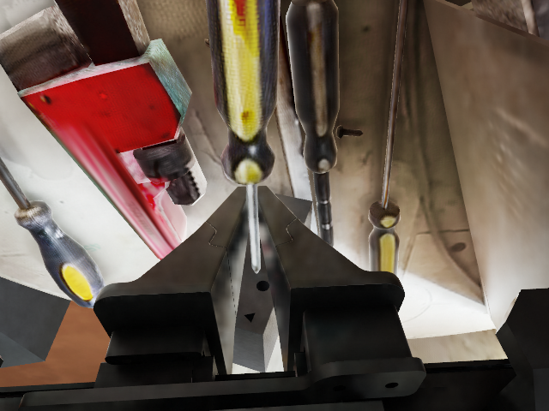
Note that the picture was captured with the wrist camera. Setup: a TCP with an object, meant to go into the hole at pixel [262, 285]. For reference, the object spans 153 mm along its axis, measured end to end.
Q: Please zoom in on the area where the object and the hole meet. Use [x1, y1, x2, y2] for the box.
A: [200, 220, 300, 320]
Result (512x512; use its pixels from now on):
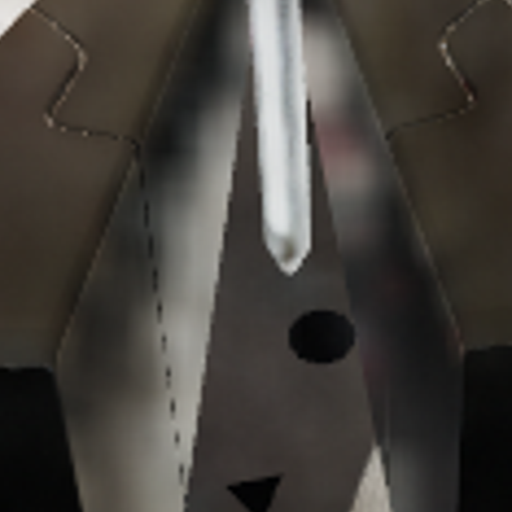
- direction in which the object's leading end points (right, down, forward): [-0.02, 0.73, 0.69]
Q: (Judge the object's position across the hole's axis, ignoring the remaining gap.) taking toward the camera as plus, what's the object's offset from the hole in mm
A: -8.4 mm
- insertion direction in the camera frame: [0.01, 0.73, 0.68]
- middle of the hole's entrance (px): [321, 336]
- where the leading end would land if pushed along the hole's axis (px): [289, 267]
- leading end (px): [289, 266]
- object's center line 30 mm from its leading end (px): [283, 61]
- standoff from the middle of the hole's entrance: 0.01 cm
